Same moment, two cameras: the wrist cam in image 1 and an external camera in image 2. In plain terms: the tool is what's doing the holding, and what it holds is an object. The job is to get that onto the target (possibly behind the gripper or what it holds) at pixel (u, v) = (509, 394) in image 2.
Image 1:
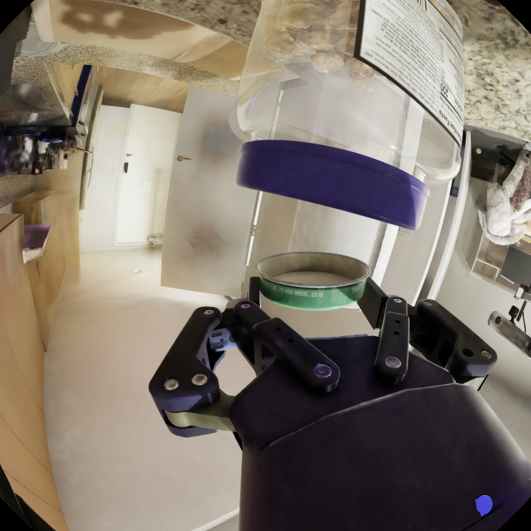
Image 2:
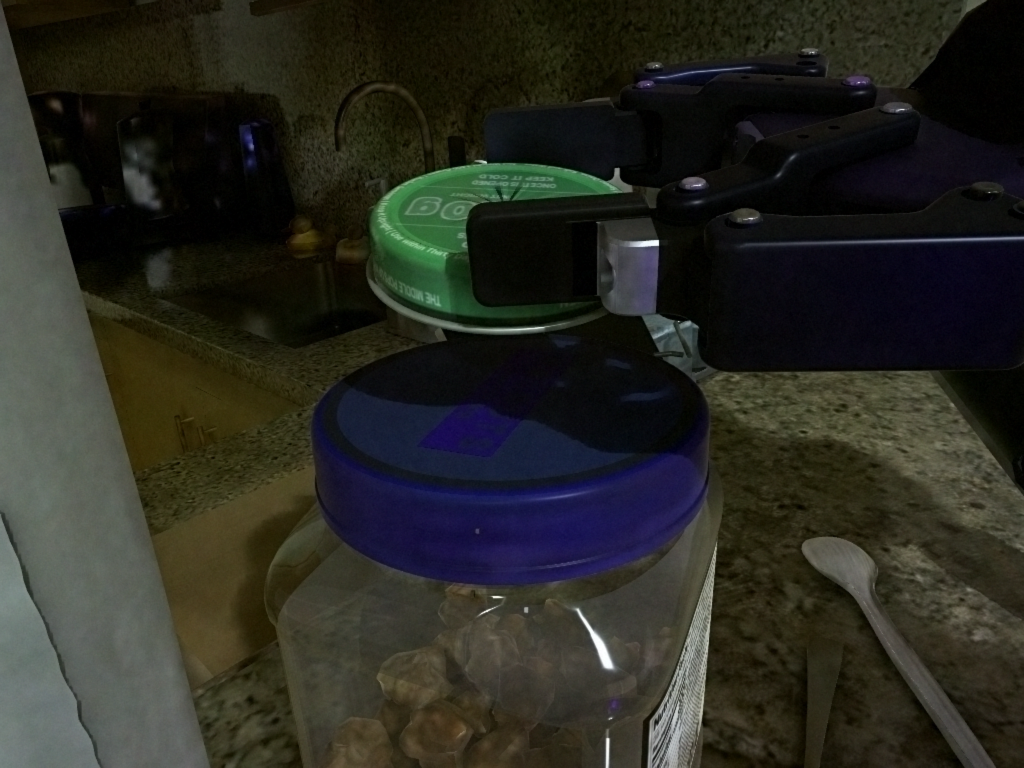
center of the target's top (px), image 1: [327, 204]
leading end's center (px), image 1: [313, 264]
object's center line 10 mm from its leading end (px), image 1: [312, 278]
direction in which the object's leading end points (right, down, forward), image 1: [-0.02, -0.96, -0.28]
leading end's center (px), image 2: [505, 264]
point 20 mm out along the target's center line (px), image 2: [506, 329]
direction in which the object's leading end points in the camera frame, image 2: [0.00, 0.81, 0.58]
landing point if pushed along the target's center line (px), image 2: [510, 394]
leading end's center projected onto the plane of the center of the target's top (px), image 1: [327, 205]

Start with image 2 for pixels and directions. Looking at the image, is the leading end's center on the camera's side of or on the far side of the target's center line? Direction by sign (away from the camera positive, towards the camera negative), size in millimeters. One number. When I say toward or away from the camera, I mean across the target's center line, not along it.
0

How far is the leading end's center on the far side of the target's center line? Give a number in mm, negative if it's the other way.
0

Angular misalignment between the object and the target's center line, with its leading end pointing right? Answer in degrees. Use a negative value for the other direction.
-1.5

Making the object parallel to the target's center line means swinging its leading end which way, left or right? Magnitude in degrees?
1.5° right

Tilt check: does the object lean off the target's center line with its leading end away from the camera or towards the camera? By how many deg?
12.7° away

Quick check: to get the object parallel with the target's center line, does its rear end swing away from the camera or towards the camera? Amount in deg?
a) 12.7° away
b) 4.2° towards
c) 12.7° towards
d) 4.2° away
a

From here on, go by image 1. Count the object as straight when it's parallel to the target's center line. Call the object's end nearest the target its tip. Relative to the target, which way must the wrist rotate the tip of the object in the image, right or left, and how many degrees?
Right, 12.7 degrees
